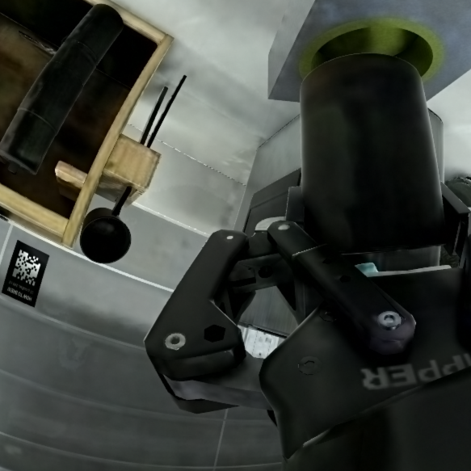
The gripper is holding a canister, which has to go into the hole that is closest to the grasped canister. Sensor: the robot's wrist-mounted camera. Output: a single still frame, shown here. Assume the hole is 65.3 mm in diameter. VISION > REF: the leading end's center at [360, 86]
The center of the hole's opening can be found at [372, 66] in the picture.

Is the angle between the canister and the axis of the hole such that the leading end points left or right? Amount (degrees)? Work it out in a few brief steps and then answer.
Leading end at [360, 86]
50 mm back along its center line: [370, 179]
If it were straight, that would be at [371, 180]
The difference has a component of 0.8 px left
At about 2.12 px/mm, that's 0.8 / 2.12 = 0.4 mm
Its rear end leans asin(0.4 / 50) = 0° that way
Answer: 0°
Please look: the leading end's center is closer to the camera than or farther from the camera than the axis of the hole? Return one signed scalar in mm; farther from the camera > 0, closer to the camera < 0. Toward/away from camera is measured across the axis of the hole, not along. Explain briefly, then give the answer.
Leading end at [360, 86], hole at [372, 66]
Gap along the axis ≈ 9.4 mm
Pushed straight in, it lands at [358, 71]
Its miss has a component of 3.5 px farther from the camera
Scale that way ≈ 1.0 px/mm
Offset = 3.5 / 1.0 = 3.5 mm
Answer: 3.5
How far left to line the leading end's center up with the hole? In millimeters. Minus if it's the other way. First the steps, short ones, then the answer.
Leading end at [360, 86], hole at [372, 66]
Gap along the axis ≈ 9.4 mm
Pushed straight in, it lands at [358, 71]
Its miss has a component of 14.3 px left
Scale that way ≈ 1.88 px/mm
Offset = 14.3 / 1.88 = 7.6 mm
Answer: -7.6
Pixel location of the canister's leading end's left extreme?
[301, 94]
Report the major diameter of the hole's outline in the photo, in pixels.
123
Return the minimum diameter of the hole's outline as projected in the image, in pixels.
68
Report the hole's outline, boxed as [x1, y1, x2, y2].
[310, 26, 432, 95]
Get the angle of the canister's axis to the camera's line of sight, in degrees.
60
